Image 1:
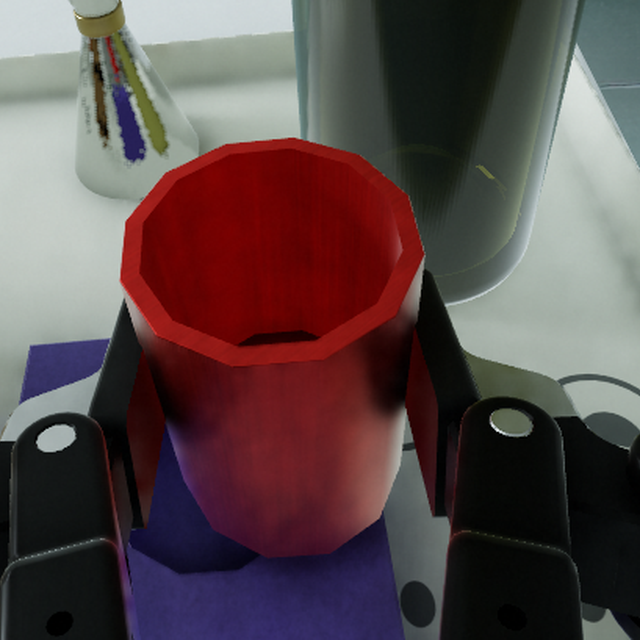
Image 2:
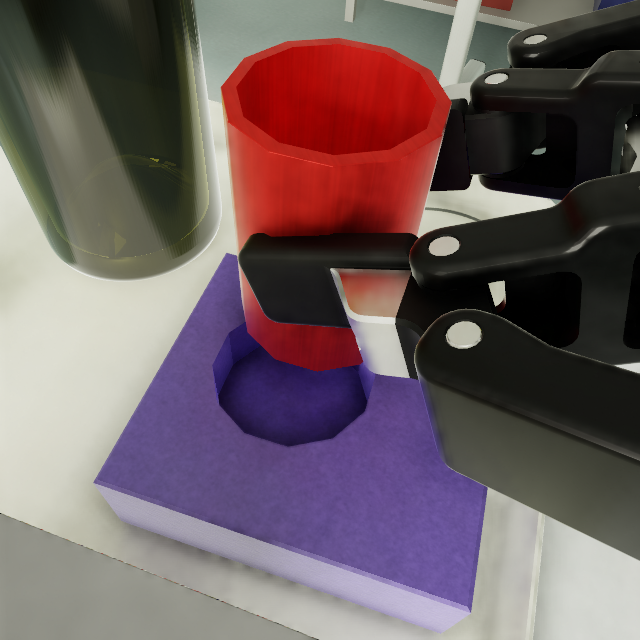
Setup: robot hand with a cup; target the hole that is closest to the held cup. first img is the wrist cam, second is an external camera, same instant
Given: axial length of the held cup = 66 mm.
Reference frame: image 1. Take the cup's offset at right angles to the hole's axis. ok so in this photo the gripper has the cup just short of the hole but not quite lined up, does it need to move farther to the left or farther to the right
farther to the left
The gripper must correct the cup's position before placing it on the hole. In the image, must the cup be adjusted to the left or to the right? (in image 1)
To the left
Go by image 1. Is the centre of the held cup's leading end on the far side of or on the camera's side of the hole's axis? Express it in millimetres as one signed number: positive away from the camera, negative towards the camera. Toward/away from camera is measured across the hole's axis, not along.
-4
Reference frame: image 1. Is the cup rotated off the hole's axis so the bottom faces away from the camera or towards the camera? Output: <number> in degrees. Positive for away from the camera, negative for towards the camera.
0
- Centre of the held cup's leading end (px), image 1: (289, 446)
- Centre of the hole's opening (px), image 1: (208, 464)
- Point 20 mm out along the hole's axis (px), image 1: (195, 419)
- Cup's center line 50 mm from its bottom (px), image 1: (274, 301)
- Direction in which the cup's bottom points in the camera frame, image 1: [0.10, 0.71, 0.70]
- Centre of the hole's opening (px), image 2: (293, 370)
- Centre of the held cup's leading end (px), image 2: (320, 305)
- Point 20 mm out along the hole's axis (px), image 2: (294, 328)
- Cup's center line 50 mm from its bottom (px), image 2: (331, 161)
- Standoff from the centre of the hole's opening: 9 mm
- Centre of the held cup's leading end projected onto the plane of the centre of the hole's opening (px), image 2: (319, 323)
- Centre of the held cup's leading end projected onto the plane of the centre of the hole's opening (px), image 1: (291, 465)
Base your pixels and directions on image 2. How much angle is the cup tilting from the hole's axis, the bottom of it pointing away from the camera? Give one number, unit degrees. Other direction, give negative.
-1
